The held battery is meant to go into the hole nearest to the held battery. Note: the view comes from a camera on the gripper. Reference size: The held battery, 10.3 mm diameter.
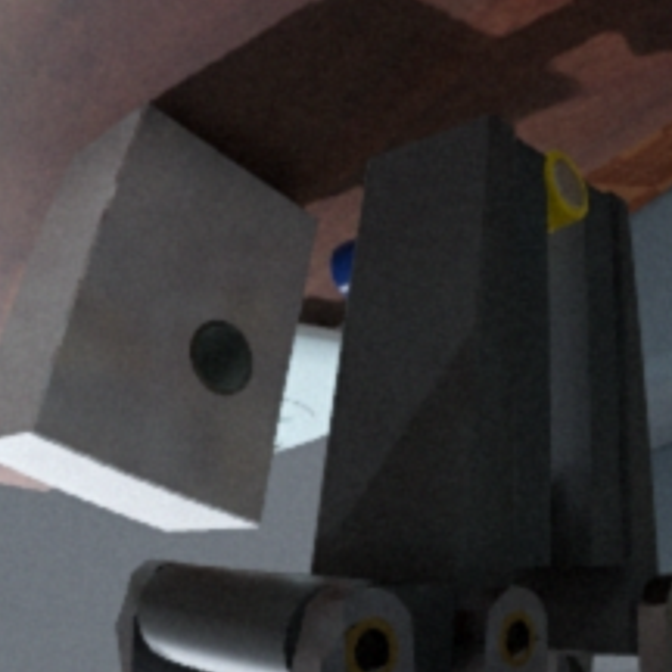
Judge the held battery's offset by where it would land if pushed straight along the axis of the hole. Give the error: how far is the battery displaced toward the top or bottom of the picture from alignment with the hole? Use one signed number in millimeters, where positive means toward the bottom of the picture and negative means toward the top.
-6.5 mm

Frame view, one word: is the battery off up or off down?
up

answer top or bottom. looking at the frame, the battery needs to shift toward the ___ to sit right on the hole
bottom

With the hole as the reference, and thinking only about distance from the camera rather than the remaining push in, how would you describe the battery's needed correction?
Closer to the camera
